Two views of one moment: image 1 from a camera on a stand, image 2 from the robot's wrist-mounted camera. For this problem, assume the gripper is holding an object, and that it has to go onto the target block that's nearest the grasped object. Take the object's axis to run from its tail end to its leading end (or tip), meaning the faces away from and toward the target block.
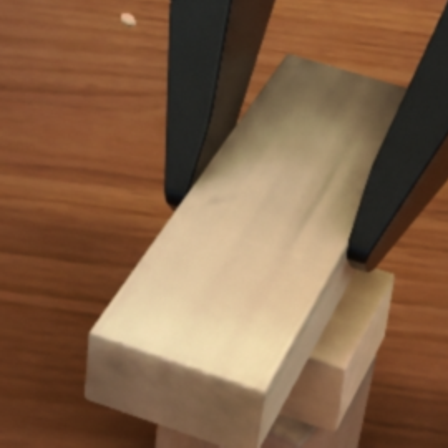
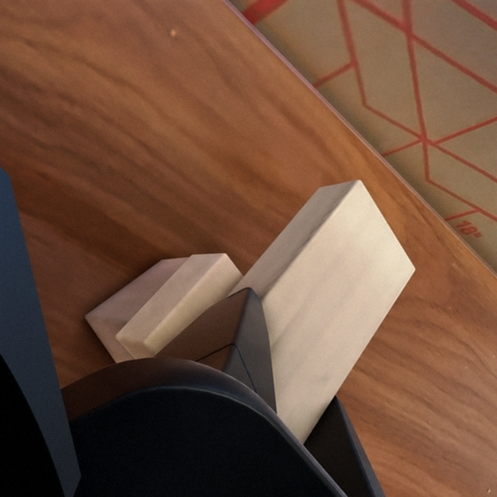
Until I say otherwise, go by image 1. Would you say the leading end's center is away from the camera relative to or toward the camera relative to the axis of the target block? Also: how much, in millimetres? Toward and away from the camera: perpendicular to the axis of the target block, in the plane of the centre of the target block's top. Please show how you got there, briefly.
Image 1: leading end at [267, 265], target block at [294, 293]
Image 2: leading end at [247, 360], target block at [224, 340]
Let g be the gap along the axis, d the offset away from image 1's camera, and s the offset to the right in image 1
s ≈ -5.2 mm
In image 1 it looks 4.2 mm out along the axis: 0.77 g + 0.64 d + 0.01 s = 4.2
In image 2 it looks 3.4 mm across the axis (down is positive): 0.95 d - 0.32 s = 3.4
Solving: g = 4.0 mm, d = 1.8 mm
So: away, 1.8 mm

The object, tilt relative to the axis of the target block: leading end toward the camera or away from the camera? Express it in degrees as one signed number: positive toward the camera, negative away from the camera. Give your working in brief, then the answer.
If it were straight, the object would be seen about 51° from end-on
It's seen about 51° from end-on
Its tail end leans 51 - 51 = 0°
So: 0

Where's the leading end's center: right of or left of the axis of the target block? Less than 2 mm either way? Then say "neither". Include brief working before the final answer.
Leading end at [267, 265], target block at [294, 293]
Gap along the axis ≈ 4.0 mm
Pushed straight on, it lands at [265, 283]
Its miss has a component of 29.6 px left
Scale that way ≈ 5.69 px/mm
Offset = 29.6 / 5.69 = 5.2 mm
So: left

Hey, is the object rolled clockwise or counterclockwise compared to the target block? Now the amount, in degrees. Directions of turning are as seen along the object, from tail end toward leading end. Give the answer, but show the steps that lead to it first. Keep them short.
Across its leading end, its midline runs from [191, 241] to [346, 290]
Matched to the target block, that would run from [191, 240] to [345, 291]
So it's rolled about 1° counterclockwise
So: counterclockwise, 1 deg
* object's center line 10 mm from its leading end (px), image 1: [273, 220]
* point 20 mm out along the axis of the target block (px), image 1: [307, 203]
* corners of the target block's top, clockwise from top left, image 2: [227, 249], [293, 338], [222, 433], [140, 342]
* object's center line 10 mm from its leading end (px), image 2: [275, 366]
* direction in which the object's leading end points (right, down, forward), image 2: [-0.59, 0.04, 0.81]
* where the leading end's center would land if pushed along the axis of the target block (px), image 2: [237, 358]

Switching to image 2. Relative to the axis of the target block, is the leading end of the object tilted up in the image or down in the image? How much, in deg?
0 deg
